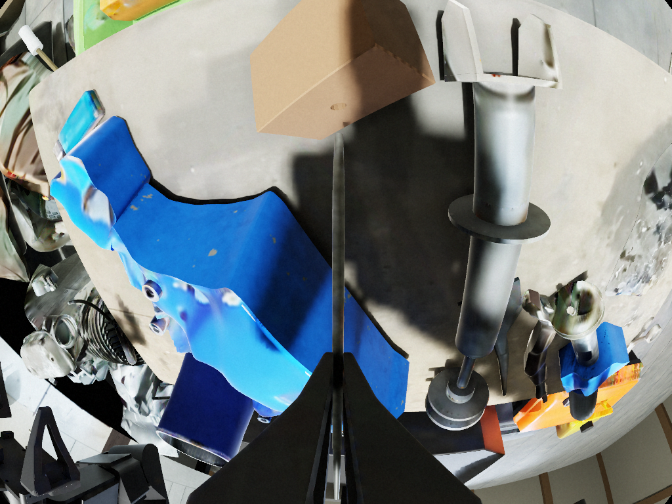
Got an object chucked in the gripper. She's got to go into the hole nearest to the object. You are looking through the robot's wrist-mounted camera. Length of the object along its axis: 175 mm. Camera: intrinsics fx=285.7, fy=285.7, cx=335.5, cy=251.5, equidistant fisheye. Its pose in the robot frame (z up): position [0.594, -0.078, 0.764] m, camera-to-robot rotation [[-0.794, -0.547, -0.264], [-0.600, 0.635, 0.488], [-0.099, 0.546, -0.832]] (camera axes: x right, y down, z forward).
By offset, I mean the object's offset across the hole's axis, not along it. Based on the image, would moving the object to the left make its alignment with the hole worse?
Yes
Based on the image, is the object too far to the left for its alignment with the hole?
Yes
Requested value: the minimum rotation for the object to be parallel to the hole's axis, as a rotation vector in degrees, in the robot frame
[6, -1, 9]
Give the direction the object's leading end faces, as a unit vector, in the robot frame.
[0.57, -0.69, -0.45]
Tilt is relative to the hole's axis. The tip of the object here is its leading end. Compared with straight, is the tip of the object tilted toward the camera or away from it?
The tip is tilted 4° toward the camera.
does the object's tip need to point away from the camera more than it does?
yes
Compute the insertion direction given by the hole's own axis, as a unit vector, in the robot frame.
[0.68, -0.54, -0.49]
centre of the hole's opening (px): [338, 106]
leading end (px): [338, 134]
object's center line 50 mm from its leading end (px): [338, 276]
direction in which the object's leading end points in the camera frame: [0.00, -0.99, -0.11]
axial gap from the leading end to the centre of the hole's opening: 11.2 mm
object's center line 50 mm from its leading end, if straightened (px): [364, 276]
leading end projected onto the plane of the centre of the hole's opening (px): [333, 106]
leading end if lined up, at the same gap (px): [344, 133]
